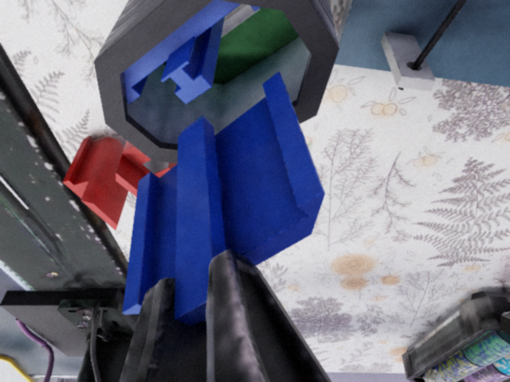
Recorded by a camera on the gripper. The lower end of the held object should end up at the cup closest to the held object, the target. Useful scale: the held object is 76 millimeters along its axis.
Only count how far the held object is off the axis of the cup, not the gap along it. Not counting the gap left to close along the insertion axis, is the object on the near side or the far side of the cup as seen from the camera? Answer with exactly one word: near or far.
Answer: far
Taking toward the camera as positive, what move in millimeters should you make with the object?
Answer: 11 mm
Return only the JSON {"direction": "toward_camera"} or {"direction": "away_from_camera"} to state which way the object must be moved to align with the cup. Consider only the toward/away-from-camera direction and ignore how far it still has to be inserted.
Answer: {"direction": "toward_camera"}
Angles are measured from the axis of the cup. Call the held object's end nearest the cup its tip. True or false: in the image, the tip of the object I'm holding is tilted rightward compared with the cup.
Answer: False
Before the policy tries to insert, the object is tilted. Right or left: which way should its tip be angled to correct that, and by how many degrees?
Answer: Right, 8 degrees
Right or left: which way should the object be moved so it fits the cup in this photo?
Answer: left
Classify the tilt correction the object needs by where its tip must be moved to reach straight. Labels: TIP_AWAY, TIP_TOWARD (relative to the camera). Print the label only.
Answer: TIP_TOWARD
